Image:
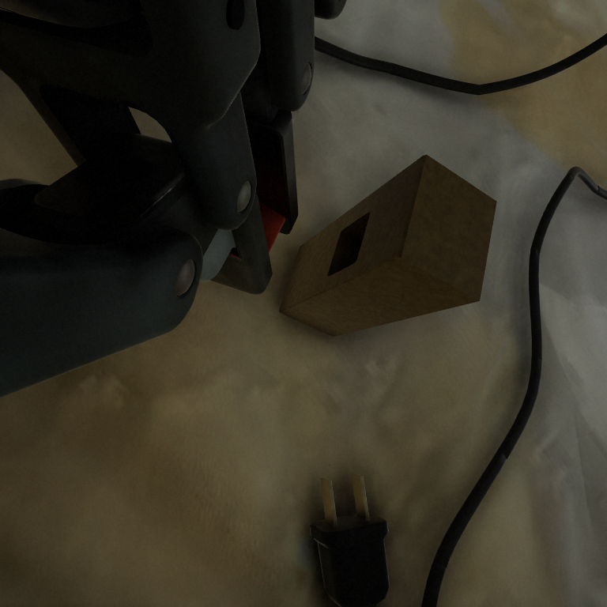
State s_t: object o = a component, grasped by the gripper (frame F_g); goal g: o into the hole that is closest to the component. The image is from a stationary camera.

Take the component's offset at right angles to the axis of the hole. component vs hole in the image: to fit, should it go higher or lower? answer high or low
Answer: high
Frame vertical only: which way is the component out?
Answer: Toward the bottom
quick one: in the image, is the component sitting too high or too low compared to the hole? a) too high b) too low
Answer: b
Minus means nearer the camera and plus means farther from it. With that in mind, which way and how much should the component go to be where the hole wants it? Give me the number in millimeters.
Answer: +5.0 mm
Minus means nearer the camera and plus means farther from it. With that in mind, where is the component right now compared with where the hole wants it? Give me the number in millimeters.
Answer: -5.0 mm
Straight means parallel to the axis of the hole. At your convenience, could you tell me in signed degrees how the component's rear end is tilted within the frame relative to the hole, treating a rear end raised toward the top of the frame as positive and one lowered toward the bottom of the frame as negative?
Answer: +3.4°
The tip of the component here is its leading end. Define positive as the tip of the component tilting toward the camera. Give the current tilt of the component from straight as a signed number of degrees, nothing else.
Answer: 2.1
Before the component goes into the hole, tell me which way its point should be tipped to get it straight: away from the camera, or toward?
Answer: Away
